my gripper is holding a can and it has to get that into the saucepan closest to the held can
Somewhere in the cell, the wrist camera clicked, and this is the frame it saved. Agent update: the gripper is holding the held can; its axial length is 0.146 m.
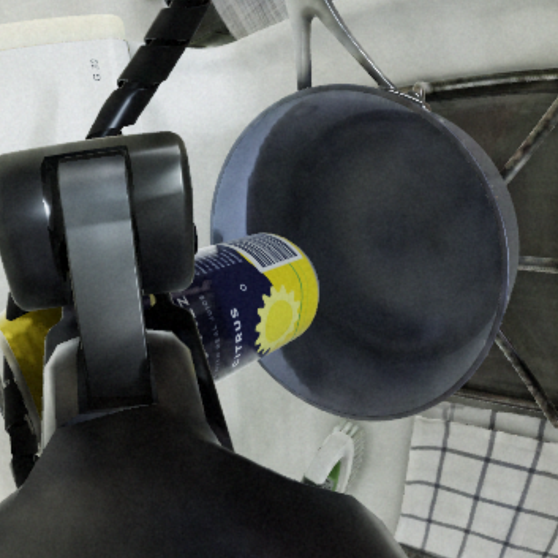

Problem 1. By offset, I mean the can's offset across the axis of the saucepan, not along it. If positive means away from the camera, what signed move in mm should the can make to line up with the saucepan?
-34.3 mm
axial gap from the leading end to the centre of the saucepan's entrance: 1.4 mm
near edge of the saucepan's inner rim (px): (487, 197)
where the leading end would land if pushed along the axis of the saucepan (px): (281, 283)
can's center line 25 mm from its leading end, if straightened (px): (249, 296)
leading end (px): (280, 283)
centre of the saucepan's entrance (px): (332, 262)
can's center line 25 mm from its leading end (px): (249, 296)
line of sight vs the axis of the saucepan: 32°
